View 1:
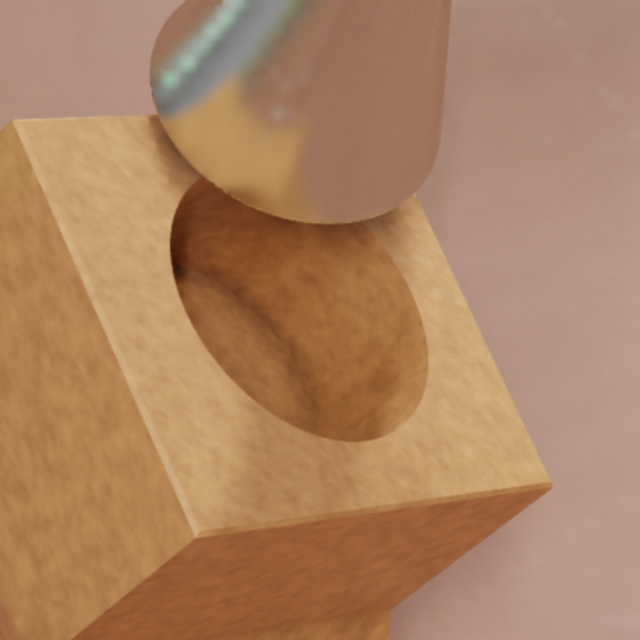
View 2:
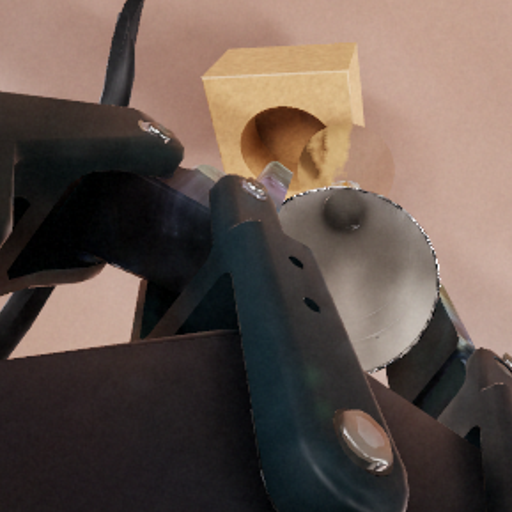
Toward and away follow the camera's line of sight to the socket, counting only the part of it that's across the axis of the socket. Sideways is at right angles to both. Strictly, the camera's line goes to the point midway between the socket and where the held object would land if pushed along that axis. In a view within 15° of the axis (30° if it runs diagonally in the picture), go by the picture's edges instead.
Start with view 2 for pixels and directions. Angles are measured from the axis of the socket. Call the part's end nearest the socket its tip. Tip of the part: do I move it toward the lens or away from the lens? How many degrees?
Toward the lens, 19°
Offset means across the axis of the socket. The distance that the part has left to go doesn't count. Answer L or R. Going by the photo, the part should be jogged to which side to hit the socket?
L
